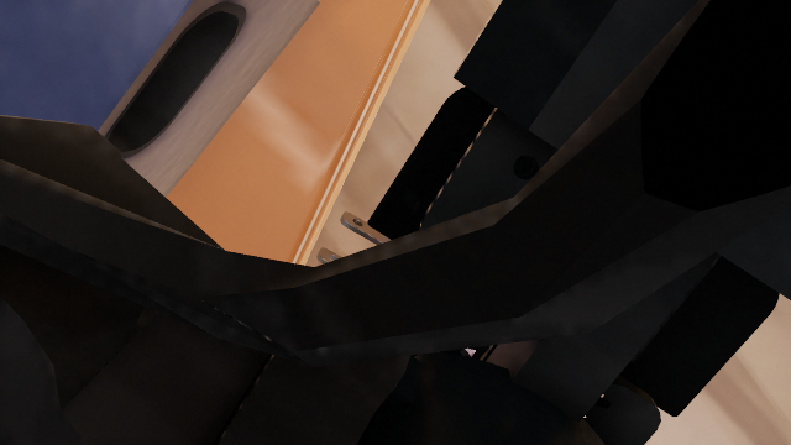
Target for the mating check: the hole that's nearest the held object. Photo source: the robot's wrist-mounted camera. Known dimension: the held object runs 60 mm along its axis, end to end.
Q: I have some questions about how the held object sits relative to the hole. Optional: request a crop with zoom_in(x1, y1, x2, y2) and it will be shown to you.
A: zoom_in(0, 0, 430, 430)
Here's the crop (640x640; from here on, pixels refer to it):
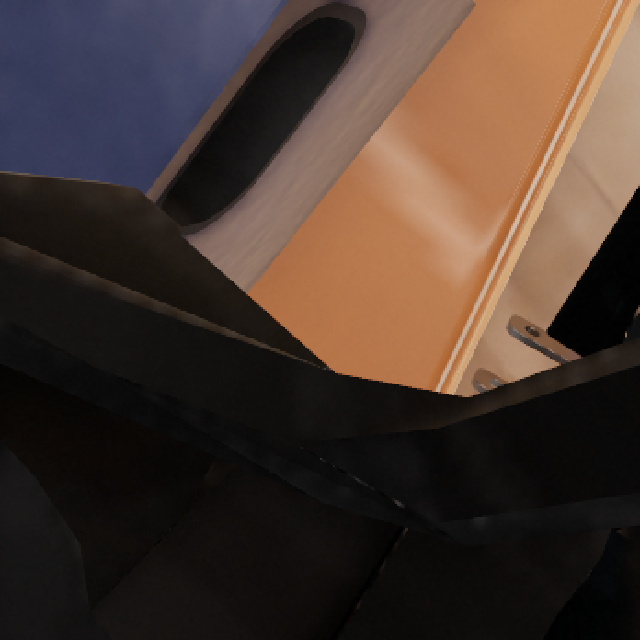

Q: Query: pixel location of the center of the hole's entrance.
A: x=259, y=126

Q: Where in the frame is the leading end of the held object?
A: x=490, y=348

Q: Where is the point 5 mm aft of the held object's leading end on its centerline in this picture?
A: x=514, y=362

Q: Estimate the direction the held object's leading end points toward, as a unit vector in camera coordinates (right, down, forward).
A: [-0.85, -0.49, -0.20]

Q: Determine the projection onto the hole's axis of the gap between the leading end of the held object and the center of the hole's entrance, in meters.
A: 0.0534

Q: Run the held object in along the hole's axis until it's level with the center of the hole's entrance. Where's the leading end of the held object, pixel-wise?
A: x=259, y=147

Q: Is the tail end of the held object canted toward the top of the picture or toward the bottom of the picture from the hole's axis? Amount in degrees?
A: 12° up

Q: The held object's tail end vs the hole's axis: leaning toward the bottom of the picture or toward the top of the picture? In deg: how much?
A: 12° up

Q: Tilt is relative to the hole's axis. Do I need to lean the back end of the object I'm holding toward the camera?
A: Yes.

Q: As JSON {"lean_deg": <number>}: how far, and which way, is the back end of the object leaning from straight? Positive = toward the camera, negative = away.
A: {"lean_deg": -6}

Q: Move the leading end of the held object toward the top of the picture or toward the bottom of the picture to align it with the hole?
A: up

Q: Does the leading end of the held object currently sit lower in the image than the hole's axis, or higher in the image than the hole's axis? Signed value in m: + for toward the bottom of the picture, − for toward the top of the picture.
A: +0.0027

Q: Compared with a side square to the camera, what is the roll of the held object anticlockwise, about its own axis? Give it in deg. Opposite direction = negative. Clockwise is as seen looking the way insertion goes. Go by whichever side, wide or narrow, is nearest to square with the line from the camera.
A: +26

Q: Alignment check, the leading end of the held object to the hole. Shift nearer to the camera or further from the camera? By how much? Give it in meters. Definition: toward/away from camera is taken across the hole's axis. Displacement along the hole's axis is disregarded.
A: 0.0073 m nearer

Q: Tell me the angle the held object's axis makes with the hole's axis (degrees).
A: 13
